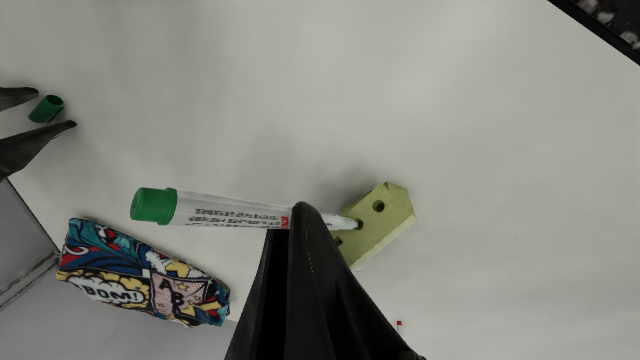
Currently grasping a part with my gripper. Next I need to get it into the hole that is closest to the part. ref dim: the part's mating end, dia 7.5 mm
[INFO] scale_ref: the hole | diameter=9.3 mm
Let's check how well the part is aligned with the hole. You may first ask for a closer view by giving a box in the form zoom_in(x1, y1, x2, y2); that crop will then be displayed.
zoom_in(310, 170, 410, 270)
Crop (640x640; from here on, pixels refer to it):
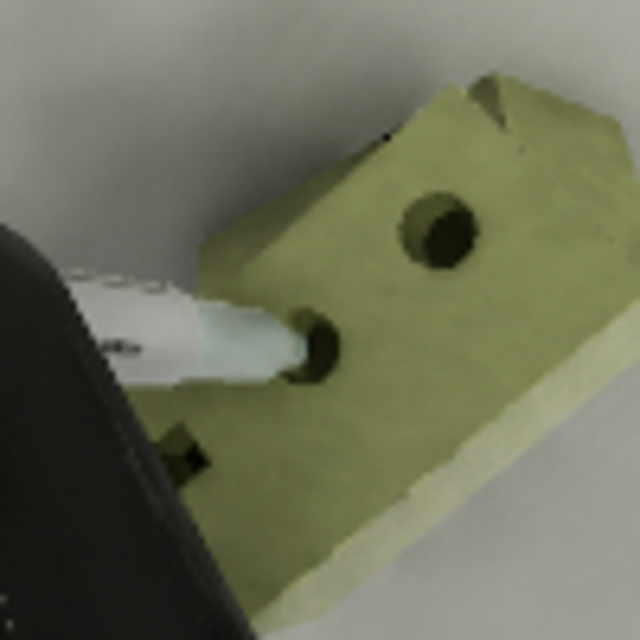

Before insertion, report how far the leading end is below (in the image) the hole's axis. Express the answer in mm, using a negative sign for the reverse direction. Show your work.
Leading end at [305, 349], hole at [303, 347]
Gap along the axis ≈ 0.7 mm
Pushed straight in, it lands at [307, 350]
Its miss has a component of 1.5 px toward the bottom of the picture
Scale that way ≈ 8.28 px/mm
Offset = 1.5 / 8.28 = 0.2 mm
Final answer: 0.2

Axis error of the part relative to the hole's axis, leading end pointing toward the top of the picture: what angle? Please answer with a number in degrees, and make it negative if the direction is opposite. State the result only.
4

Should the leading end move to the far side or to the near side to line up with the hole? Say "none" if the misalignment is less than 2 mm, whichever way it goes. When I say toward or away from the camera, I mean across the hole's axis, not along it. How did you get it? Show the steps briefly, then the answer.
Leading end at [305, 349], hole at [303, 347]
Gap along the axis ≈ 0.7 mm
Pushed straight in, it lands at [307, 350]
Its miss has a component of 4.2 px to the near side
Scale that way ≈ 7.9 px/mm
Offset = 4.2 / 7.9 = 0.5 mm
Final answer: none

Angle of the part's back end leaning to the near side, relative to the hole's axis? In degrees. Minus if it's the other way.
-6
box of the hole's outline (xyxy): [268, 309, 340, 386]
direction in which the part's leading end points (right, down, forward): [0.59, 0.22, 0.78]
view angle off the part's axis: 26°
